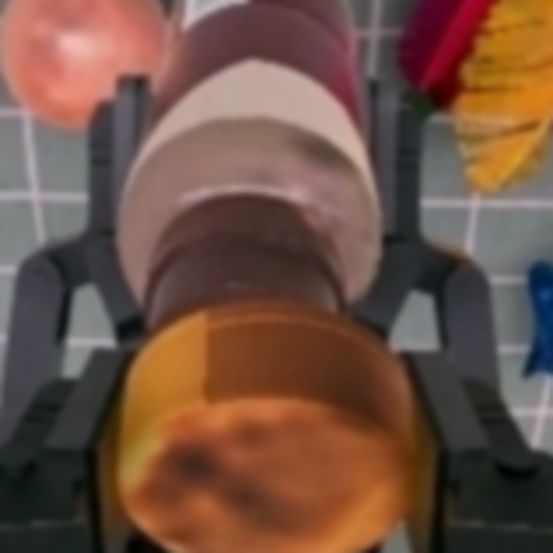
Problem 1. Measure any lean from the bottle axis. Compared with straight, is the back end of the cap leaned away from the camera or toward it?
Away from the camera
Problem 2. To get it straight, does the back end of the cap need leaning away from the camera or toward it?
Toward the camera
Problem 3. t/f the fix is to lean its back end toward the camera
true
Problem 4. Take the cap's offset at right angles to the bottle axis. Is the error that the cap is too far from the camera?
No
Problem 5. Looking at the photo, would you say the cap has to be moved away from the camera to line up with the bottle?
Yes
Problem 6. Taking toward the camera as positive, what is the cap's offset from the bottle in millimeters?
19.7 mm
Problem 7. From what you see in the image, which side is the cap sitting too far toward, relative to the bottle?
The right
